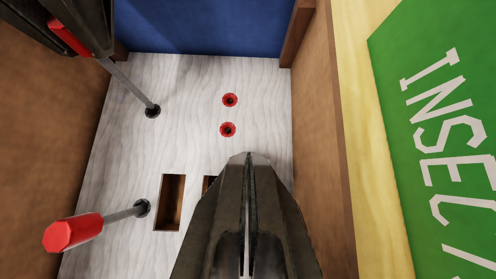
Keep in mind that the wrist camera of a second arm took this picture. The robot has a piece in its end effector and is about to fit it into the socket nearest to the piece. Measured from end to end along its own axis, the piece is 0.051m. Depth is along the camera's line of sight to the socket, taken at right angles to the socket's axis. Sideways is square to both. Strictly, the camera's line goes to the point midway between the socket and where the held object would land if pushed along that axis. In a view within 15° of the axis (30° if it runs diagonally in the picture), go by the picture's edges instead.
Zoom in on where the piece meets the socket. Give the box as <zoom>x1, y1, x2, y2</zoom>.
<zoom>100, 70, 200, 170</zoom>
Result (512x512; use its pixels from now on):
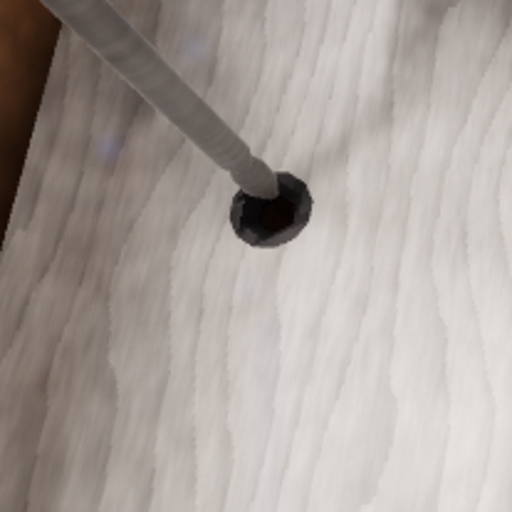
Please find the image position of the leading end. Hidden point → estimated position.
(272, 194)
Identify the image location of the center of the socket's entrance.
(271, 209)
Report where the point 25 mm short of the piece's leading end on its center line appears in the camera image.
(119, 44)
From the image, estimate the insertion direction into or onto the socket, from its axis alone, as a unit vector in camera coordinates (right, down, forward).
[-0.01, 0.22, 0.98]
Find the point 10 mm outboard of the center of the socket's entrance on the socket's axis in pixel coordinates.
(216, 173)
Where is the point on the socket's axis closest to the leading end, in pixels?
(266, 206)
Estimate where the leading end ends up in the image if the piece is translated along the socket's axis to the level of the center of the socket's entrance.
(277, 197)
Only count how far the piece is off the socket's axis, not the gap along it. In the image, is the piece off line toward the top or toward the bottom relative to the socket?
Toward the top
